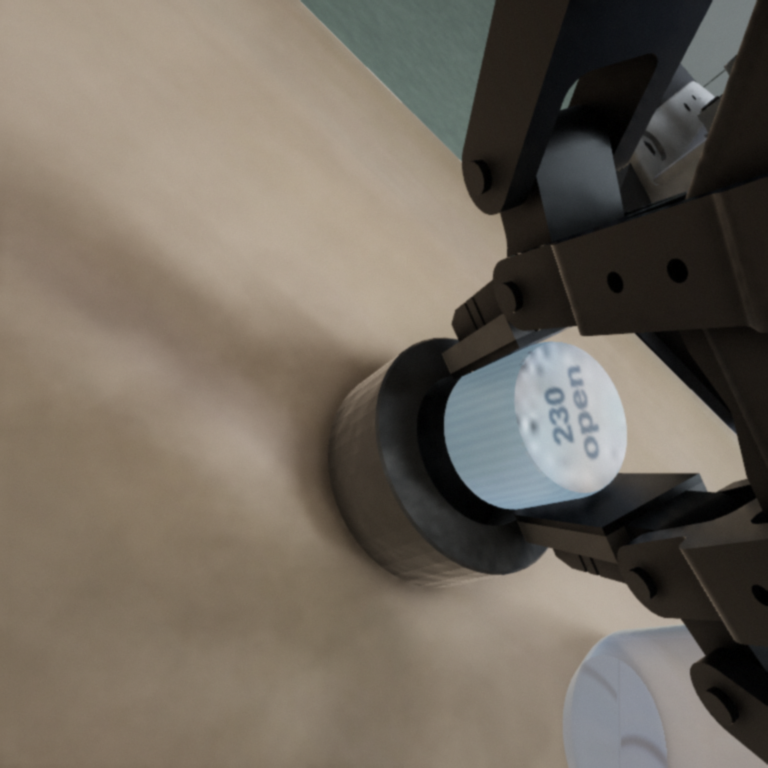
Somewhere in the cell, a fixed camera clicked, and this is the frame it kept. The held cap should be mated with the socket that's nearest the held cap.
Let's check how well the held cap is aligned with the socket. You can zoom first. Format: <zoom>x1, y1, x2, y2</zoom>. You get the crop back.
<zoom>350, 310, 690, 650</zoom>
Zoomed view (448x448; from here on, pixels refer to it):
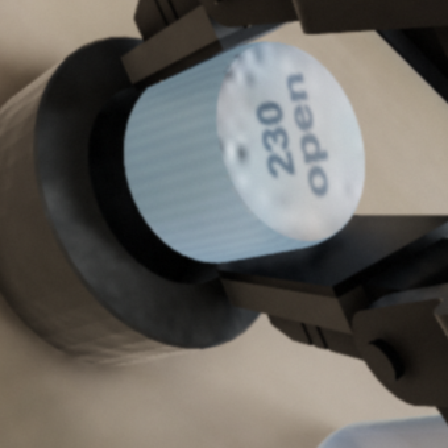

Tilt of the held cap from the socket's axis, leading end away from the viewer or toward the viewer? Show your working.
If it were straight, the held cap would be seen about 49° from end-on
It's seen about 42° from end-on
Its rear end leans 49 - 42 = 7° toward the viewer, so its leading end points away from the viewer
So: Away

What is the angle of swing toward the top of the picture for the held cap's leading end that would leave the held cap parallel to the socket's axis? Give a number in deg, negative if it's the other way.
-6

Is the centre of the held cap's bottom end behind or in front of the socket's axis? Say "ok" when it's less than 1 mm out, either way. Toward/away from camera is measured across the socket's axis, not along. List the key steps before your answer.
Leading end at (200, 165), socket at (171, 180)
Gap along the axis ≈ 3.7 mm
Pushed straight in, it lands at (185, 172)
Its miss has a component of 16.4 px away from the viewer
Scale that way ≈ 3.84 px/mm
Offset = 16.4 / 3.84 = 4.3 mm
So: Behind
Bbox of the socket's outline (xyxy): [88, 85, 246, 283]
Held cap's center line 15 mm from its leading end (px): (261, 148)
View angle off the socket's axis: 47 degrees
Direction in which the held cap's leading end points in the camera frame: [-0.49, 0.26, 0.83]
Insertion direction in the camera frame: [-0.55, 0.38, 0.75]
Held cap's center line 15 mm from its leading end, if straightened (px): (263, 136)
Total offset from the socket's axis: 4.3 mm
